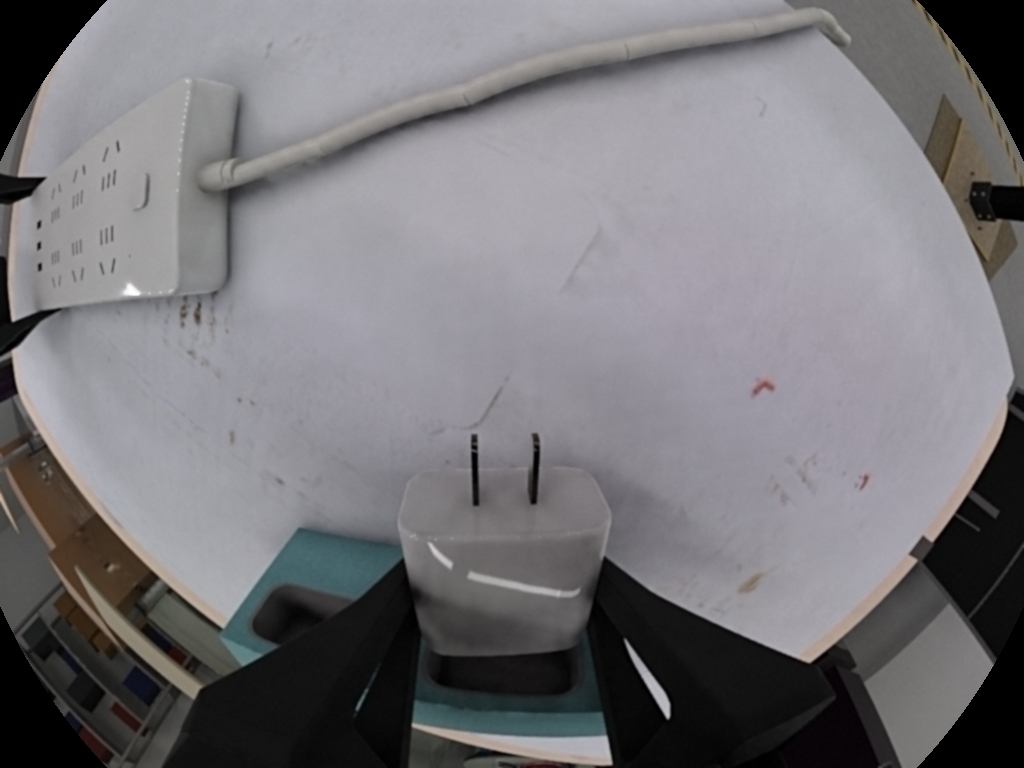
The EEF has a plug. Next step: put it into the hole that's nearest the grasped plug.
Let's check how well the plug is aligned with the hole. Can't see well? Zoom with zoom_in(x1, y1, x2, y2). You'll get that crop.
zoom_in(230, 338, 660, 768)
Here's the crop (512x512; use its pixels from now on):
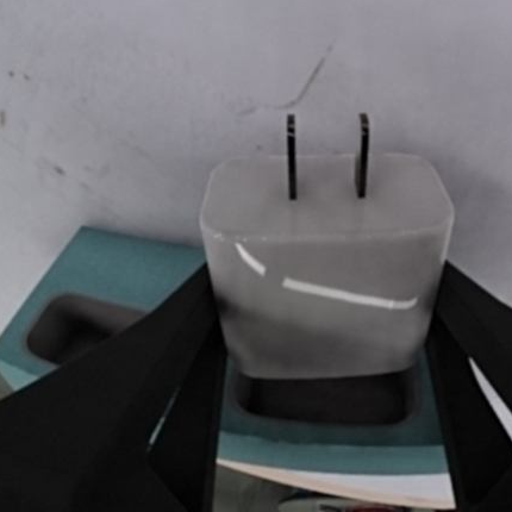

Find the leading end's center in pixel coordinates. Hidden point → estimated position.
[324, 337]

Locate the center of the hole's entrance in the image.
[325, 378]

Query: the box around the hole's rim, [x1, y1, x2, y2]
[228, 331, 415, 425]

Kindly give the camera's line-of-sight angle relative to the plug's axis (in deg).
36 degrees

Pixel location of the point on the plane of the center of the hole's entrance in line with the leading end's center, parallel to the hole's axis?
[325, 371]

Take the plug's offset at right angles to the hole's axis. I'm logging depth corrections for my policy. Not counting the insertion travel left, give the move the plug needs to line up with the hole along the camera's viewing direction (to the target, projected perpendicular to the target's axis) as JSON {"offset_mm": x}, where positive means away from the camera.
{"offset_mm": -2.6}

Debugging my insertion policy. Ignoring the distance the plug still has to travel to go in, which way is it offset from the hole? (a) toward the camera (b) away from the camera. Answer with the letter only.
b

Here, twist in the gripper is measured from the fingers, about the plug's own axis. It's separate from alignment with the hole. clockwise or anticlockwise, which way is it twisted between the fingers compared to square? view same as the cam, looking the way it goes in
anticlockwise

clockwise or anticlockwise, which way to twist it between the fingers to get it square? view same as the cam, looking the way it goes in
clockwise

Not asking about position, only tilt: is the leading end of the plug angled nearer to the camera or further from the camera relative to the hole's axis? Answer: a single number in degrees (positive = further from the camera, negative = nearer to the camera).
-1

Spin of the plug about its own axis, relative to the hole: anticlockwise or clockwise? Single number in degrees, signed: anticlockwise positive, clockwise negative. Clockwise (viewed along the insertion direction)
9

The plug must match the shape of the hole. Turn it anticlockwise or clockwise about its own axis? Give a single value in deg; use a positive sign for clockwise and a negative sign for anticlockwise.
9

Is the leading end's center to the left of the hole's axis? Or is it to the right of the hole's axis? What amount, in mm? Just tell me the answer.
0.0 mm

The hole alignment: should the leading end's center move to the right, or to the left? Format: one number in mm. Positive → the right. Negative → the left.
0.0

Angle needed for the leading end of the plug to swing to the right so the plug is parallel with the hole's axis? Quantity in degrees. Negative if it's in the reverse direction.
1

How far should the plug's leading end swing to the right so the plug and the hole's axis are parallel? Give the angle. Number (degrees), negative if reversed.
1
